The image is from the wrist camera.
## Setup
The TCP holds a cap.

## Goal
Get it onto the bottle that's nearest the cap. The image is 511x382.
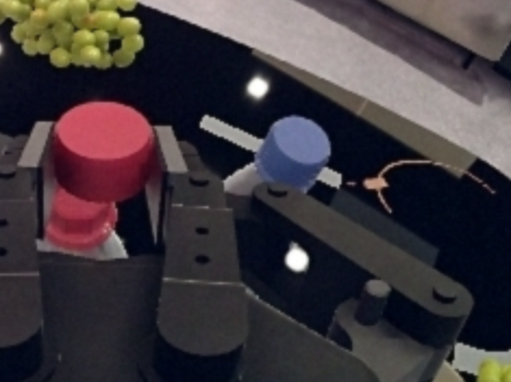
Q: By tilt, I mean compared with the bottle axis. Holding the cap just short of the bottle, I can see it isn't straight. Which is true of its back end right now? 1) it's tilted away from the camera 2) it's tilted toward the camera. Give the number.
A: 1
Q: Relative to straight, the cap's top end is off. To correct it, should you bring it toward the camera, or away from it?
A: toward
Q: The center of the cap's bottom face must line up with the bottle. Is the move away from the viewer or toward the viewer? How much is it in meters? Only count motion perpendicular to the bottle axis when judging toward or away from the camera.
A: away, 0.0071 m
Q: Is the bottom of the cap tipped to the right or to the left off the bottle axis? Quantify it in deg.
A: right, 3.9°
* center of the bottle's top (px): (77, 191)
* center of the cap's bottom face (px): (102, 168)
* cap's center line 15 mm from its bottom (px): (103, 131)
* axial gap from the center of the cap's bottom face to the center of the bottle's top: 0.0265 m
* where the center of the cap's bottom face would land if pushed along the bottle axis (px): (96, 210)
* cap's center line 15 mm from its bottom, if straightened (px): (106, 138)
